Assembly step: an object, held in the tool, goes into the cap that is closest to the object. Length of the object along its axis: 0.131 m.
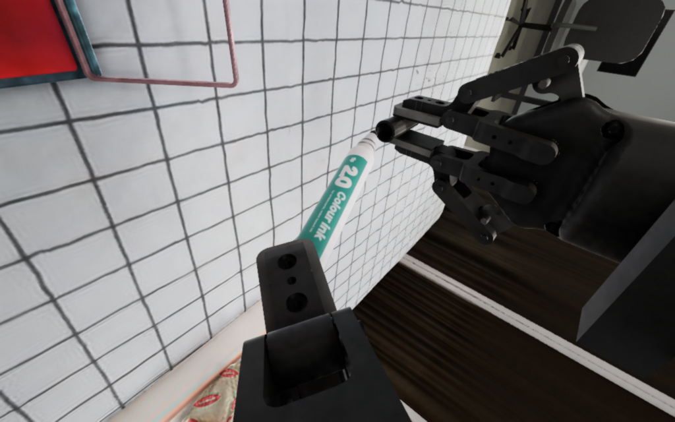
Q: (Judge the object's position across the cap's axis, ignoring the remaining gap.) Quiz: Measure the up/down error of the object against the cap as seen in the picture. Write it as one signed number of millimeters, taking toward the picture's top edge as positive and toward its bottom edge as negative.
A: +3.3 mm
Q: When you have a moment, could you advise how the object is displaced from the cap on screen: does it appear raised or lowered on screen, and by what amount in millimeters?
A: Raised, 3.3 mm
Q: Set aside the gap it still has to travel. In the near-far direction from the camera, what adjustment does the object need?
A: Move it farther from the camera.
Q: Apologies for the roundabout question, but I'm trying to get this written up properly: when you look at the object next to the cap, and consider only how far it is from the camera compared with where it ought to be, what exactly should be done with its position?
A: Move it farther from the camera
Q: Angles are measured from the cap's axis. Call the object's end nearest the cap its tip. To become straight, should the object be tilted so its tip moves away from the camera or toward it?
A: It should be tilted so its tip moves toward the camera.
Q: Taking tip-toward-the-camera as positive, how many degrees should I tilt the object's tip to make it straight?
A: 9 degrees
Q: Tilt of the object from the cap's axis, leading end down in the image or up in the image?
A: Up
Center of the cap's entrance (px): (384, 131)
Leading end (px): (375, 131)
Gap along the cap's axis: 19.4 mm
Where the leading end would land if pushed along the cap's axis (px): (390, 123)
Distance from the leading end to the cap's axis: 7.9 mm
